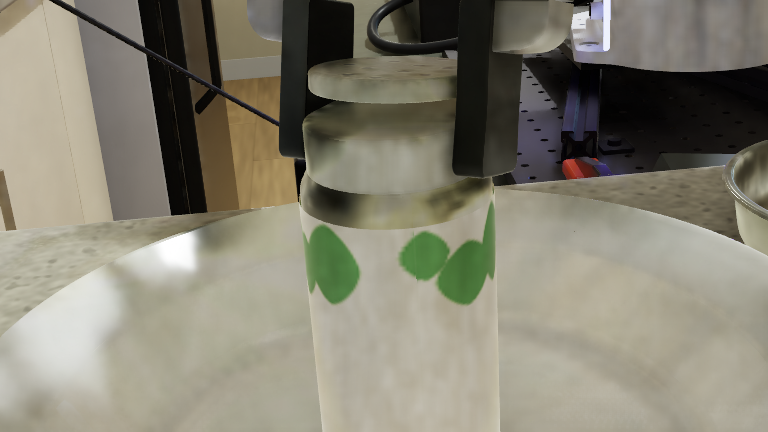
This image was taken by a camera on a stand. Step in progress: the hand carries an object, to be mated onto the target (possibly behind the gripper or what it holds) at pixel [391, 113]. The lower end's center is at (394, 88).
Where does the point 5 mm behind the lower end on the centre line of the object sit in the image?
(393, 66)
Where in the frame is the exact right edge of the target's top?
(481, 107)
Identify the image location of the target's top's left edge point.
(301, 118)
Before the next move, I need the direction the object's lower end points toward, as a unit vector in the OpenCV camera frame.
[0.01, 0.96, 0.29]
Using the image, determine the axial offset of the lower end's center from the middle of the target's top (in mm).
5.1 mm
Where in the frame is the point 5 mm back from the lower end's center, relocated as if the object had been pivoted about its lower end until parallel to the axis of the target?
(392, 67)
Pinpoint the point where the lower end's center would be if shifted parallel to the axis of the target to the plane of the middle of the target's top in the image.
(395, 110)
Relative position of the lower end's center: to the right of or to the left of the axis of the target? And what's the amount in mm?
Right, 0.9 mm
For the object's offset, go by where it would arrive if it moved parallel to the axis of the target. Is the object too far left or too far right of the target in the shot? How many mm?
Right, 0.9 mm
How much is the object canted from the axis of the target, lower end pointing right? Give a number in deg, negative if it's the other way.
-3
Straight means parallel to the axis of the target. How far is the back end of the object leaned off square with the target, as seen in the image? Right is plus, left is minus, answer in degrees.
3°
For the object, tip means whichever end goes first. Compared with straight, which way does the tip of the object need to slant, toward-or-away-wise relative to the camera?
Away from the camera
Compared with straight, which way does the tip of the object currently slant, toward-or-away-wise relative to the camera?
Toward the camera
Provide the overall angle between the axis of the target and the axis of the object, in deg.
6 degrees
